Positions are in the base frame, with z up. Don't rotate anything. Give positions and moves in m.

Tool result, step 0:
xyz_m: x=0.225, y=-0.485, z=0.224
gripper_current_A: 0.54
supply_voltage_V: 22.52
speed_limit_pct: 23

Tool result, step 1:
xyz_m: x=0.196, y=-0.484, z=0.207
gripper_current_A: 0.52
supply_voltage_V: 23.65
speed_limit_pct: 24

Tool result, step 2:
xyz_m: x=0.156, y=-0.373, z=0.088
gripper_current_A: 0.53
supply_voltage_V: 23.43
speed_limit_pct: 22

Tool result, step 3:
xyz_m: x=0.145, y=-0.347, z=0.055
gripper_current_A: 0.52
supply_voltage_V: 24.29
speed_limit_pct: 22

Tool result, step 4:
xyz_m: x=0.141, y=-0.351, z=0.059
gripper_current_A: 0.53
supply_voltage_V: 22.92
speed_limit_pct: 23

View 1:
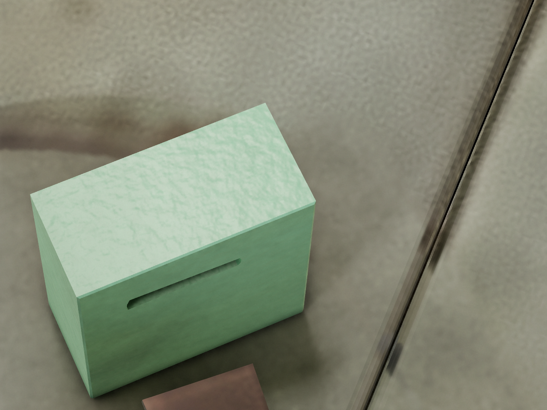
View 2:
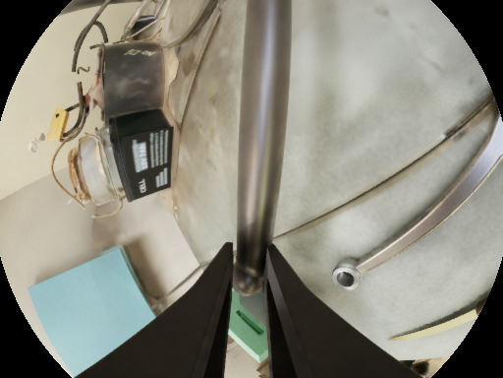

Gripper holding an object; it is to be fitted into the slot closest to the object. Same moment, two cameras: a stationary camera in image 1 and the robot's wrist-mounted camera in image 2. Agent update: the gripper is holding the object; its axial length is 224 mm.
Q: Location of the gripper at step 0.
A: x=0.225, y=-0.485, z=0.224
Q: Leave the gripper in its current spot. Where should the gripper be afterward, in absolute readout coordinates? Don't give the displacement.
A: x=0.141, y=-0.351, z=0.059
